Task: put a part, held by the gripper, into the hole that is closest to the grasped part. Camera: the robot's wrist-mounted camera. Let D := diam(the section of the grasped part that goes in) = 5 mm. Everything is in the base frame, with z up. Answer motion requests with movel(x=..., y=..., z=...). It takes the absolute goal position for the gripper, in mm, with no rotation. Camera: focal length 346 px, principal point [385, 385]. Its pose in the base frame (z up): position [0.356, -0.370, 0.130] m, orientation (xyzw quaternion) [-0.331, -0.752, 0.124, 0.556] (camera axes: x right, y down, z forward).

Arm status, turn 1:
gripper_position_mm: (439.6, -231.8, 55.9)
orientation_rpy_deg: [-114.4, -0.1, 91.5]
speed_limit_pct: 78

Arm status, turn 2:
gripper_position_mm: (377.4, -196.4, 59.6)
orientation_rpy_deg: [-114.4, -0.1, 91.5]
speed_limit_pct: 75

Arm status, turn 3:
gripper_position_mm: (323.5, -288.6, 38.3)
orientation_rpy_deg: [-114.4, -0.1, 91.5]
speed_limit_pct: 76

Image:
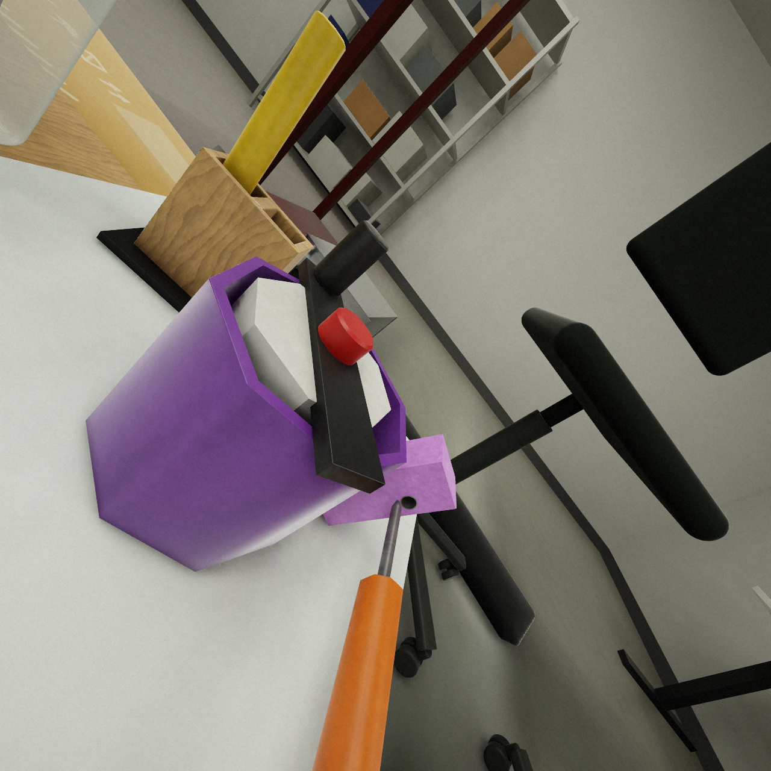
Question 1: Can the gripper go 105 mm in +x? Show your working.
Now at (323.5, -288.6, 38.3)
Move by (105.0, 0.0, 0.0)
x: 323.5 + 105.0 = 428.5
y: -288.6 + 0.0 = -288.6
z: 38.3 + 0.0 = 38.3
=> movel(x=428.5, y=-288.6, z=38.3)
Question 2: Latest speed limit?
76%
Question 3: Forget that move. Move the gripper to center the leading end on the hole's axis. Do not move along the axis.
movel(x=323.5, y=-283.5, z=40.7)
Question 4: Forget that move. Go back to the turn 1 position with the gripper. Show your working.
Now at (323.5, -288.6, 38.3)
Move by (116.1, 56.8, 17.6)
x: 323.5 + 116.1 = 439.6
y: -288.6 + 56.8 = -231.8
z: 38.3 + 17.6 = 55.9
=> movel(x=439.6, y=-231.8, z=55.9)
